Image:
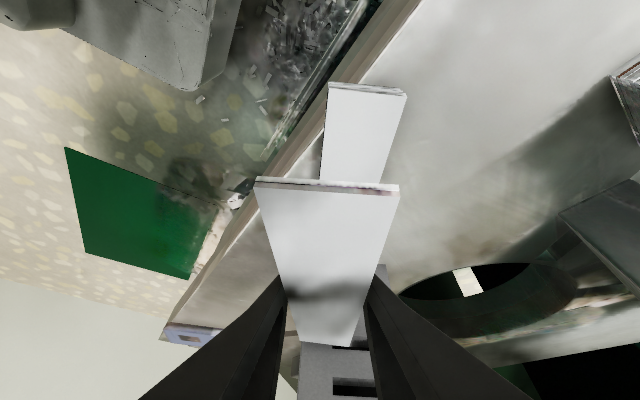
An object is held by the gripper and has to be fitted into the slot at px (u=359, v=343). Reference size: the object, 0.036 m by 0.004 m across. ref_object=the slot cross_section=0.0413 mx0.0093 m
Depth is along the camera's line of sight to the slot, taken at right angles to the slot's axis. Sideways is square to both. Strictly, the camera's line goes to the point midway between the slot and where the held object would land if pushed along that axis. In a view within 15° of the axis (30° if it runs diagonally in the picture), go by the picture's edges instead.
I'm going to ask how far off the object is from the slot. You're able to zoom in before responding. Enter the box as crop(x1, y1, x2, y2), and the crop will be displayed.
crop(230, 200, 430, 400)
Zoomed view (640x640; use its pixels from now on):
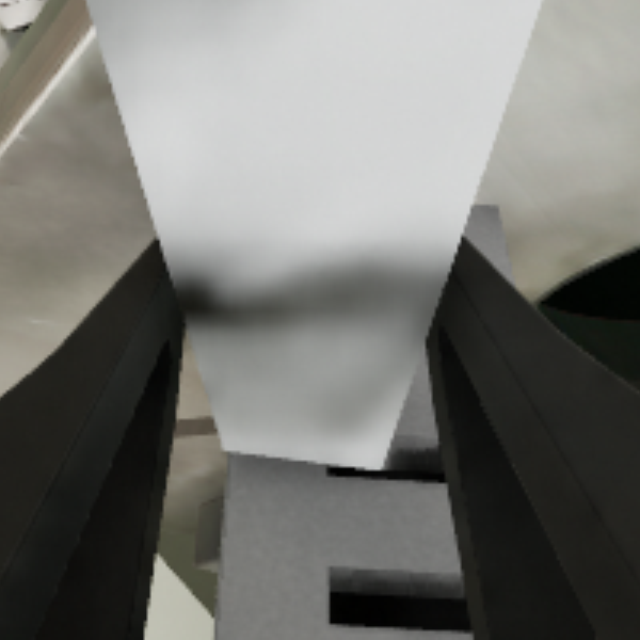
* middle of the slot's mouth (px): (415, 458)
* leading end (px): (302, 450)
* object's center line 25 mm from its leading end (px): (302, 419)
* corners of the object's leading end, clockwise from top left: (226, 430), (381, 450), (380, 470), (223, 450)
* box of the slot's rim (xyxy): [326, 430, 506, 487]
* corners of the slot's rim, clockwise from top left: (326, 430), (498, 441), (506, 487), (327, 475)
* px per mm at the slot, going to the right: 4.7
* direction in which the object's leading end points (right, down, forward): [0.01, 0.70, 0.71]
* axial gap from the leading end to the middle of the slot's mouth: 2 mm
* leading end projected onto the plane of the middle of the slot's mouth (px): (301, 453)
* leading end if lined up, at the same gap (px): (416, 455)
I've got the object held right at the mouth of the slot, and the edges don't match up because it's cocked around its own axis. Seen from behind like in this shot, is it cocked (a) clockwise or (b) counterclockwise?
a
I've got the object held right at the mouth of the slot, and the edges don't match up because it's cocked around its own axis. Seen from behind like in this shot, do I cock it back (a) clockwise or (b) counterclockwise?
b
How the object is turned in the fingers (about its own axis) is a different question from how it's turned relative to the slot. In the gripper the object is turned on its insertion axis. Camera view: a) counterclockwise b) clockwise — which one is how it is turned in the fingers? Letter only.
b
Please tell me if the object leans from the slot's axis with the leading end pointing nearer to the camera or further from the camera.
further
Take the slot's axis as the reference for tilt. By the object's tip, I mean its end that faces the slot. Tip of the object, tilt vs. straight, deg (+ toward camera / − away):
-6.3°
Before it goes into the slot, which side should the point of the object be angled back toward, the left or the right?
It should be angled back toward the left.
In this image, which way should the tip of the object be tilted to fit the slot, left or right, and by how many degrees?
Left, 2.8 degrees
